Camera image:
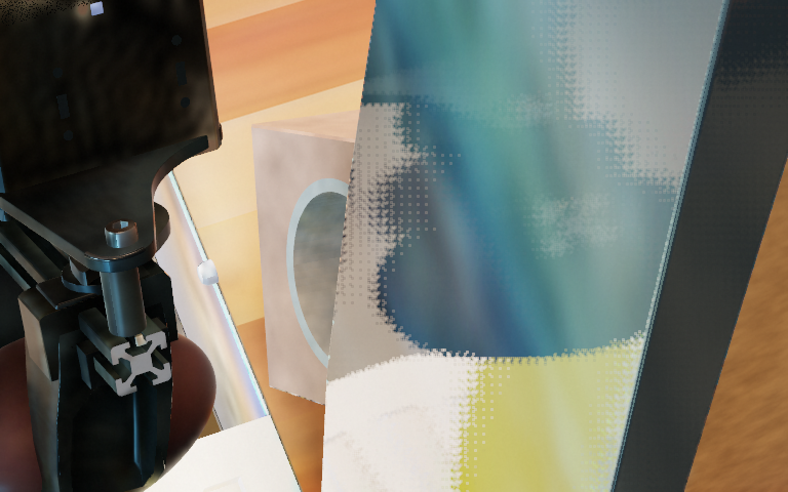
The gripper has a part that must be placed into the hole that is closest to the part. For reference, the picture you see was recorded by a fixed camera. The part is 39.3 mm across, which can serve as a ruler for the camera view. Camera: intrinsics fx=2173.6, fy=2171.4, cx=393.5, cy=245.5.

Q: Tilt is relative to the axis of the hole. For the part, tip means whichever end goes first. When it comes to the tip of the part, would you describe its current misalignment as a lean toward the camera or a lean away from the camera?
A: Toward
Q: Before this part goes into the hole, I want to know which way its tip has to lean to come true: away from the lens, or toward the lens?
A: Away from the lens
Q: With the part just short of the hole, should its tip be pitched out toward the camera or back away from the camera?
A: Back away from the camera
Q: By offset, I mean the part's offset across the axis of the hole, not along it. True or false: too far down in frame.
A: True
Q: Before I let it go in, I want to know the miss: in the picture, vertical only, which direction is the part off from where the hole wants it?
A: Down
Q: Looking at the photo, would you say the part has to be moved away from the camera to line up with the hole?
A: Yes
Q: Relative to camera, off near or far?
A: Near
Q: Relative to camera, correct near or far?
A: Far
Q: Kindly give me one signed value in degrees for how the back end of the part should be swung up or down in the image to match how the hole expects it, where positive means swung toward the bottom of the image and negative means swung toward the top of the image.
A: -10°
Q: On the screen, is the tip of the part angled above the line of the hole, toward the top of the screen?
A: Yes
